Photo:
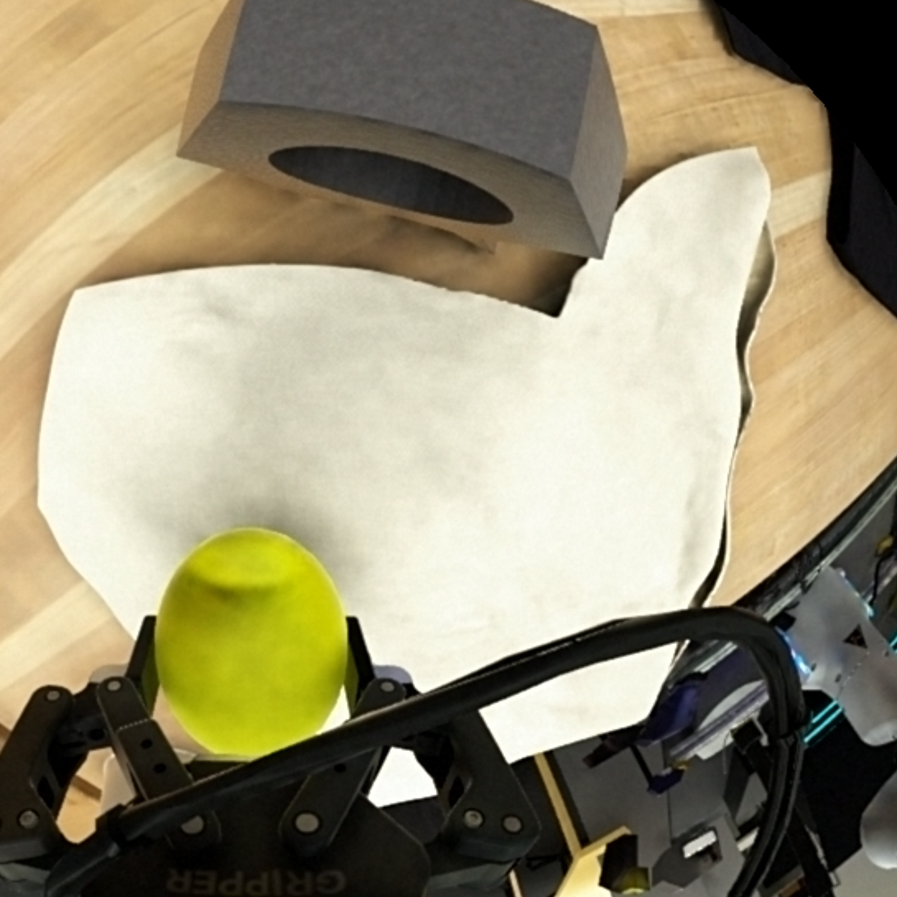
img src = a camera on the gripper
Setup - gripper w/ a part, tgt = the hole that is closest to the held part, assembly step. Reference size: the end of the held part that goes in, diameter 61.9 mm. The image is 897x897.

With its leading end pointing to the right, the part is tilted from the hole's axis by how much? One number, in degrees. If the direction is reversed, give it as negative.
-9
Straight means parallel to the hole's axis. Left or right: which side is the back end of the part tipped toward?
Right
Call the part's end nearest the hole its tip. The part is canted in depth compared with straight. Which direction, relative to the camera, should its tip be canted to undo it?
Away from the camera
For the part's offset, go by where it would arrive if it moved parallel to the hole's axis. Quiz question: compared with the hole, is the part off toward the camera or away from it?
Toward it
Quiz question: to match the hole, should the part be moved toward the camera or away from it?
Away from it
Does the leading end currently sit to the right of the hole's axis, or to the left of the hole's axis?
Left
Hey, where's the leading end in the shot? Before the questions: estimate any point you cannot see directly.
(247, 543)
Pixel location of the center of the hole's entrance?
(391, 186)
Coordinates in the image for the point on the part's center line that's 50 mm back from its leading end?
(251, 650)
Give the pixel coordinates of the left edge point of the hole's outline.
(268, 162)
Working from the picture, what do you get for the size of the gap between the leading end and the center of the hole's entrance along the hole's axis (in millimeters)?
108.4 mm
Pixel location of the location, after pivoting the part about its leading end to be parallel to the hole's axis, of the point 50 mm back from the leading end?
(226, 658)
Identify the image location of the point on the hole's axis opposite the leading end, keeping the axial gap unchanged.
(303, 543)
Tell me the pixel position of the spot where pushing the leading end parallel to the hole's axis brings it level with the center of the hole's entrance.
(324, 165)
